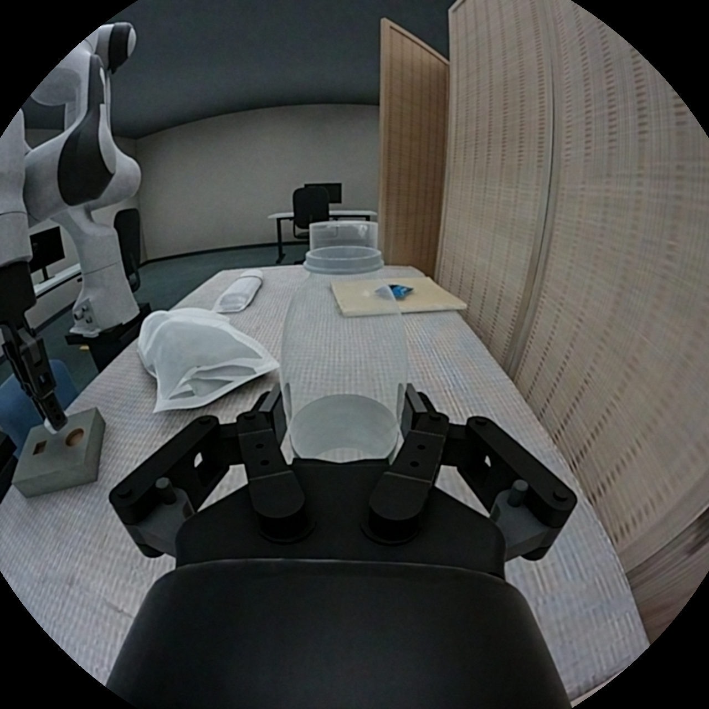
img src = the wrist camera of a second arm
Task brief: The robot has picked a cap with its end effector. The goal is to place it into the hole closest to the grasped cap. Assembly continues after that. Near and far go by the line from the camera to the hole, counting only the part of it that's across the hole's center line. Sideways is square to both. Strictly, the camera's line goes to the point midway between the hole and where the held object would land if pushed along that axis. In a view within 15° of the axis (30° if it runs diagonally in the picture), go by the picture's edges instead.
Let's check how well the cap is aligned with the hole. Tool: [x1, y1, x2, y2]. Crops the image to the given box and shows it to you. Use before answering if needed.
[10, 400, 110, 500]
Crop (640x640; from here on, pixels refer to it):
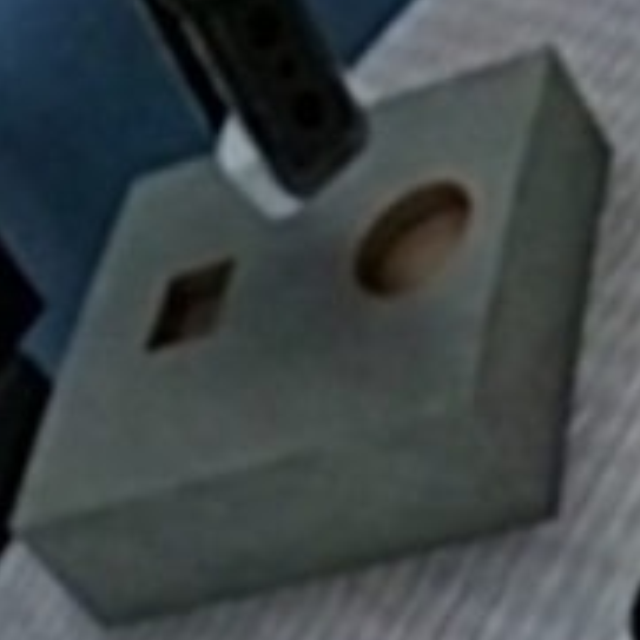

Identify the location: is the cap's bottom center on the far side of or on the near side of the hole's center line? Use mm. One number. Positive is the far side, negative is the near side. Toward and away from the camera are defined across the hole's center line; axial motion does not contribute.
-7.4

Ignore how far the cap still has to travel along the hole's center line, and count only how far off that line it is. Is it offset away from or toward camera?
Toward

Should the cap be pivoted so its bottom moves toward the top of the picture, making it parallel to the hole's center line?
No

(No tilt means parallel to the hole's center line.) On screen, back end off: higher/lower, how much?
Lower, 15.1°

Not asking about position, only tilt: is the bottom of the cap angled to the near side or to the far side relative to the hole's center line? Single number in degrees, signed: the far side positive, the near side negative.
-3.3
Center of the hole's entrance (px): [412, 236]
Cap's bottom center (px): [310, 146]
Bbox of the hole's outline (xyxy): [353, 180, 472, 296]
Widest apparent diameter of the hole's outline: 146 px
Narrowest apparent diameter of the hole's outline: 80 px
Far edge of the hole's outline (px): [389, 204]
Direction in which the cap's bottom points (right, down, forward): [0.14, 0.71, 0.69]
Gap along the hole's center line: 31.9 mm
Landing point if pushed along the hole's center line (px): [396, 275]
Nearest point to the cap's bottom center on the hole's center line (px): [330, 108]
